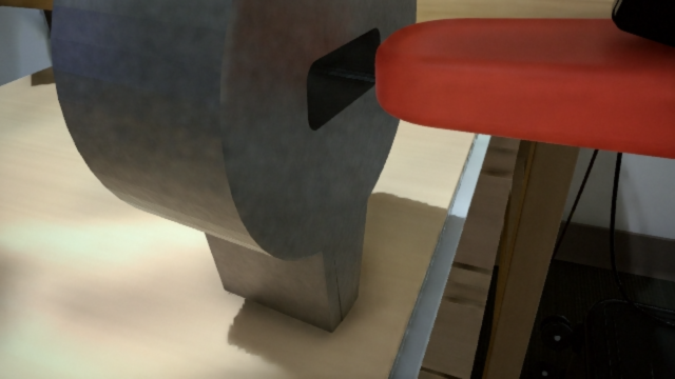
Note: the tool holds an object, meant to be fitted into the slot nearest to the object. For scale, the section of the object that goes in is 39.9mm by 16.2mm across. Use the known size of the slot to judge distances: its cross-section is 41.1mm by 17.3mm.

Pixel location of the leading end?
(381, 65)

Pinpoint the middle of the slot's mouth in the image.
(347, 75)

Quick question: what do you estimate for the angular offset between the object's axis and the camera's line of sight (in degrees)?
73°

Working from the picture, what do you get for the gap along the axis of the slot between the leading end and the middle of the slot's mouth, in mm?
10.5 mm

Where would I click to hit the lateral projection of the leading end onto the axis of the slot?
(384, 81)

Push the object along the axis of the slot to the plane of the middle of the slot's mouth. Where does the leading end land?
(343, 59)

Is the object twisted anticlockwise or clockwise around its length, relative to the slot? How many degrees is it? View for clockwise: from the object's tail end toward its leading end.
Anticlockwise, 2°

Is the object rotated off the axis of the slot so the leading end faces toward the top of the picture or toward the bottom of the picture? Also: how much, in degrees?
Down, 5°

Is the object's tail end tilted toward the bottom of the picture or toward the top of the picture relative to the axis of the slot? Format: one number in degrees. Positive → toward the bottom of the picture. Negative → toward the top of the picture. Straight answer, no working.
-5

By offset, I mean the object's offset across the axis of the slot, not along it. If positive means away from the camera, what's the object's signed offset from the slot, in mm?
-3.8 mm

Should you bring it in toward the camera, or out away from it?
Out away from it

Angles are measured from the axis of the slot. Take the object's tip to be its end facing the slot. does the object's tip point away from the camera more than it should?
no

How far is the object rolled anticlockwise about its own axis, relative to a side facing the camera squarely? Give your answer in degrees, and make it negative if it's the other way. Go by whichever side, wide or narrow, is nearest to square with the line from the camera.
20

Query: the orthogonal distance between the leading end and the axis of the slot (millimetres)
5.4 mm
